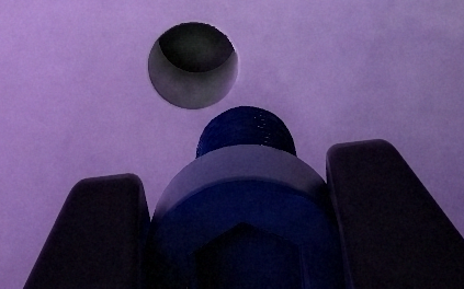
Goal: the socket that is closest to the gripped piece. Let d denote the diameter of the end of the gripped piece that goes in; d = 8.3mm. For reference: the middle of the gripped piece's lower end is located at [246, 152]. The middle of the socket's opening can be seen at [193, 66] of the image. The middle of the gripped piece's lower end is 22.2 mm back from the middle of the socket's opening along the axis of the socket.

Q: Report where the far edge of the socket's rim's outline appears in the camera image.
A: [191, 108]
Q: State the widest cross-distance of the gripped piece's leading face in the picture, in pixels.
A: 98
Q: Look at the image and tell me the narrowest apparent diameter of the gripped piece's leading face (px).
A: 95
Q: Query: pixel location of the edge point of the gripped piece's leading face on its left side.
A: [196, 150]
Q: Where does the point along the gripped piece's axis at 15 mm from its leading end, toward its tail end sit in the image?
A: [244, 208]
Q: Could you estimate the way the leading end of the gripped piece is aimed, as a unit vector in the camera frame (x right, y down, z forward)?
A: [-0.04, -0.08, 1.00]
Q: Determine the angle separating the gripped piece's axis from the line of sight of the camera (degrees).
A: 14.9
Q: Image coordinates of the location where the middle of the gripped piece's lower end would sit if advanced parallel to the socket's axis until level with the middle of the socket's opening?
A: [243, 80]
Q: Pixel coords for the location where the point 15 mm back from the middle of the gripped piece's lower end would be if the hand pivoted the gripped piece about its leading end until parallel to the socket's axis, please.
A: [248, 223]
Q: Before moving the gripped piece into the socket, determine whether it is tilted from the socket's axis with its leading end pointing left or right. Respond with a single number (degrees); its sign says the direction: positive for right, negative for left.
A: 1.3
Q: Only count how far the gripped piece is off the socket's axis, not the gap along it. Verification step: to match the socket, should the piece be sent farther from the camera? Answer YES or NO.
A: NO
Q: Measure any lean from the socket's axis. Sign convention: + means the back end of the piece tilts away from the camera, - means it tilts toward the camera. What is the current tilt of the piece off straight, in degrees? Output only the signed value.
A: -4.1
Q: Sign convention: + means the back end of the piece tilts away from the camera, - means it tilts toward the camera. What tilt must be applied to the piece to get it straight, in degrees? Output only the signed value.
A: +4.1
